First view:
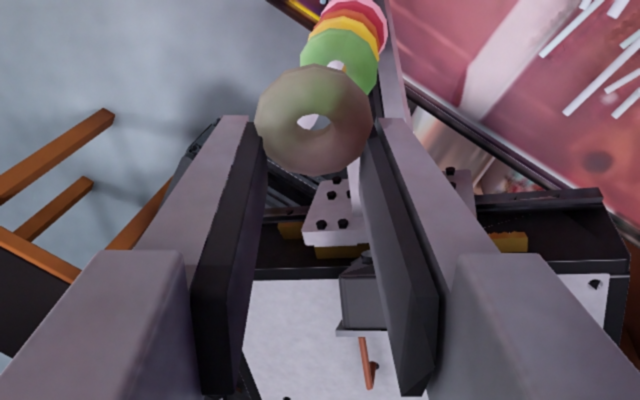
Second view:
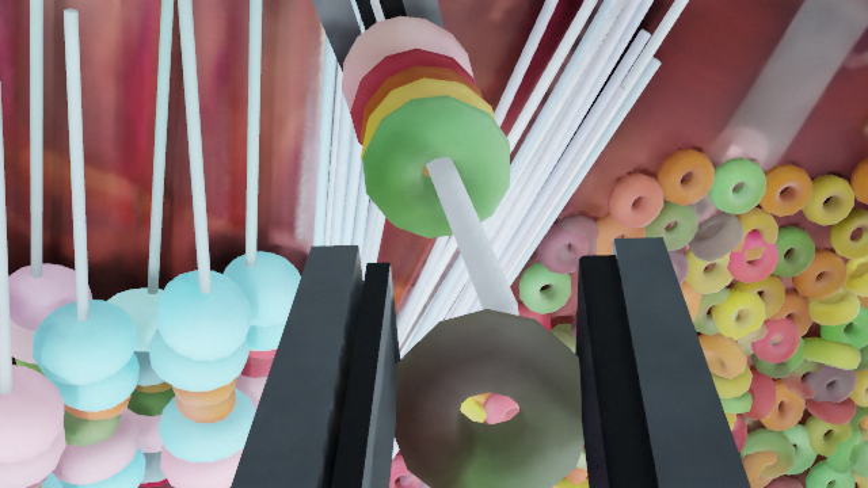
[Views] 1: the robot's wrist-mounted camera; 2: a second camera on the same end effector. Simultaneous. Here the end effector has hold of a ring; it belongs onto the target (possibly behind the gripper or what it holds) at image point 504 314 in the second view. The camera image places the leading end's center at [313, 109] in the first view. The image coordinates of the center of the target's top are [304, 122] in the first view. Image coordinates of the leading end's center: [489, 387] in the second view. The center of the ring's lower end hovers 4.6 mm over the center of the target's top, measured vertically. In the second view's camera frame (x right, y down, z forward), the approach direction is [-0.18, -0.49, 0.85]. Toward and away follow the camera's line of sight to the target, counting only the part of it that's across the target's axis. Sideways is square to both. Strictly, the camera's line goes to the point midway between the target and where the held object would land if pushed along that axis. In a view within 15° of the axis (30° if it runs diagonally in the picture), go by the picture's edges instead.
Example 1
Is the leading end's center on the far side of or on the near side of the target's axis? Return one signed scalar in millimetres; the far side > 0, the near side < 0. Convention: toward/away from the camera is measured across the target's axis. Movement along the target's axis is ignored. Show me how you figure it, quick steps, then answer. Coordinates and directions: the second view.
The second view: leading end at [489, 387], target at [504, 314]
The first view: leading end at [313, 109], target at [304, 122]
Let g be the gap along the axis, d the offset away from the second view's camera, and s the offset to the right in the second view
s ≈ -3.8 mm
In the second view it looks 5.5 mm out along the axis: 0.6 g + 0.8 d + 0.03 s = 5.5
In the first view it looks -2.5 mm out along the axis: 0.46 g - 0.64 d + 0.62 s = -2.5
Solving: g = 4.6 mm, d = 3.5 mm
So: 3.5
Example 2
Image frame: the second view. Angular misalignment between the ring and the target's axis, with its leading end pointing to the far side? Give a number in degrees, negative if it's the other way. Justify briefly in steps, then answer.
Leading end at [489, 387]
10 mm back along its center line: [489, 448]
If it were straight, that would be at [517, 460]
The difference has a component of 18.2 px to the near side
At about 8.91 px/mm, that's 18.2 / 8.91 = 2.0 mm
Its rear end leans asin(2.0 / 10) = 12° that way, so its leading end points to the far side
So: 12
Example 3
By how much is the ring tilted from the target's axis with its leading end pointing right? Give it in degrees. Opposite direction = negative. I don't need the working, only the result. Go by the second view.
10
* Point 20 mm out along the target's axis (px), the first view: [271, 179]
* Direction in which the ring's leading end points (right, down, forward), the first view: [-0.02, -0.67, 0.75]
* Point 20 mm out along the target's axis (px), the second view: [568, 456]
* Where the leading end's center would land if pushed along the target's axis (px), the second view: [478, 358]
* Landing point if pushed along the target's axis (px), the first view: [319, 99]
